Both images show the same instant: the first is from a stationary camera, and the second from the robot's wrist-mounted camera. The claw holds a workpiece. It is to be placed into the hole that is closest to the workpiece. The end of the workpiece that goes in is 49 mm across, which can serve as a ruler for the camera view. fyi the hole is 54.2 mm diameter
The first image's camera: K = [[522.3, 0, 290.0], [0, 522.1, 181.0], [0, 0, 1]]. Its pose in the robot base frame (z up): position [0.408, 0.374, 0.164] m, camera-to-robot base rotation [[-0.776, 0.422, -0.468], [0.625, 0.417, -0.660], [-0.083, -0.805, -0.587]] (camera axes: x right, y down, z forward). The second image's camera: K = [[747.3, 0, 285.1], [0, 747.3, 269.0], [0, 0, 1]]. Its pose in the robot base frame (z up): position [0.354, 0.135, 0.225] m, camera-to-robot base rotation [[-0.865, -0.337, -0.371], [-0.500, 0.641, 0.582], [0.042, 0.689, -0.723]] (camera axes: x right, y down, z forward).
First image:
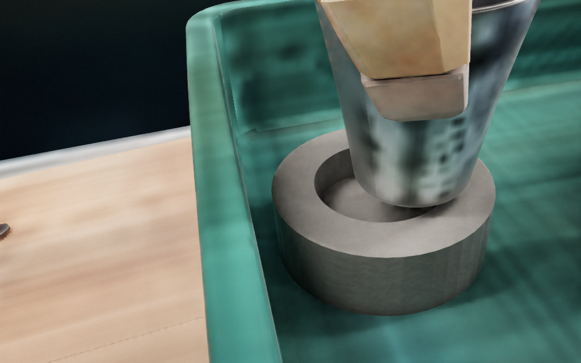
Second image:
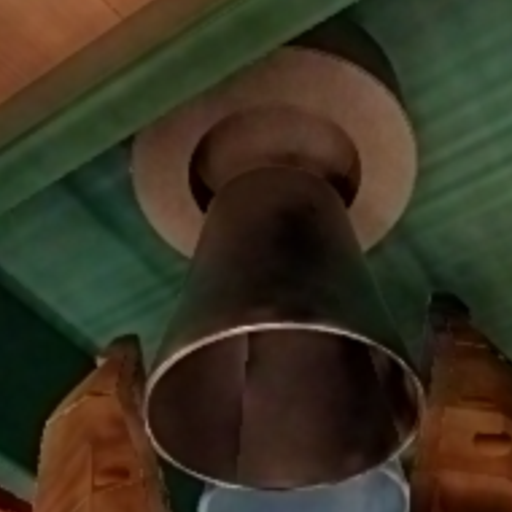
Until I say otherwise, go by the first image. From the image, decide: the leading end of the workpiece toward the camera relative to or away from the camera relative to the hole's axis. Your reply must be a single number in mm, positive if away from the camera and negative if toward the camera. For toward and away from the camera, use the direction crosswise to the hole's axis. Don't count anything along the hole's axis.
-2.2
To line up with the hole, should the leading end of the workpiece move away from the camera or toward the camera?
Away
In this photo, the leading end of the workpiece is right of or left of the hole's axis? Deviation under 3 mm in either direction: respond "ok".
Right
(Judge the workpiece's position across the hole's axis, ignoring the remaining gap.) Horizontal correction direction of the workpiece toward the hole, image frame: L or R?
L
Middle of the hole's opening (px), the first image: [379, 179]
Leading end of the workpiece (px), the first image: [410, 174]
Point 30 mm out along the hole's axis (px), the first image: [381, 115]
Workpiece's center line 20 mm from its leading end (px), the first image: [413, 131]
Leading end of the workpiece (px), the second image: [276, 218]
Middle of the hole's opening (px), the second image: [275, 178]
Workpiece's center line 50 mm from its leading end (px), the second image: [280, 336]
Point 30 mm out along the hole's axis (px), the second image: [278, 242]
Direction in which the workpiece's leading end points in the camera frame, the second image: [-0.03, -0.69, 0.72]
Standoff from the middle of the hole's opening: 4.6 mm
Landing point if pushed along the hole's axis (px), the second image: [275, 209]
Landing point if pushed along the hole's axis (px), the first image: [410, 183]
